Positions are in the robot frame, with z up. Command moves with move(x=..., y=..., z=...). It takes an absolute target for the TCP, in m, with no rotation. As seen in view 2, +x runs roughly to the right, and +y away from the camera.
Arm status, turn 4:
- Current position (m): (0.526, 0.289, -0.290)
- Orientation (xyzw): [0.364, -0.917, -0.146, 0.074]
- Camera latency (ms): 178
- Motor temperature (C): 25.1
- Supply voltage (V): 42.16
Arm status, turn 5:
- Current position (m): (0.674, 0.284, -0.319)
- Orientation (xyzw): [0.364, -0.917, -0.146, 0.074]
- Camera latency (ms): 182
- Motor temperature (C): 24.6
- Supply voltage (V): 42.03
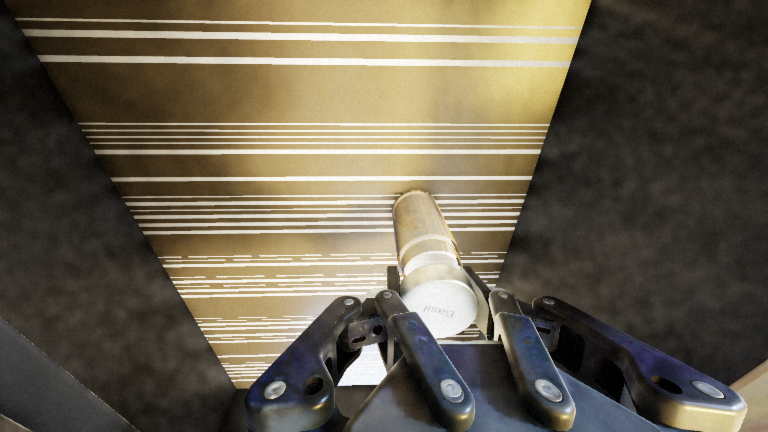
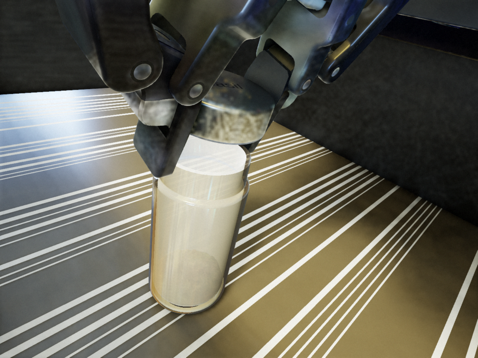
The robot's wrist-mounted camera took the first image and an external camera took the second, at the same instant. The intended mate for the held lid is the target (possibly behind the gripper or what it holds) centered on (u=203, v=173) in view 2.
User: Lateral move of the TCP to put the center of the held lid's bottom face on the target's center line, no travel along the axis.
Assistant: move(x=0.673, y=0.282, z=-0.319)
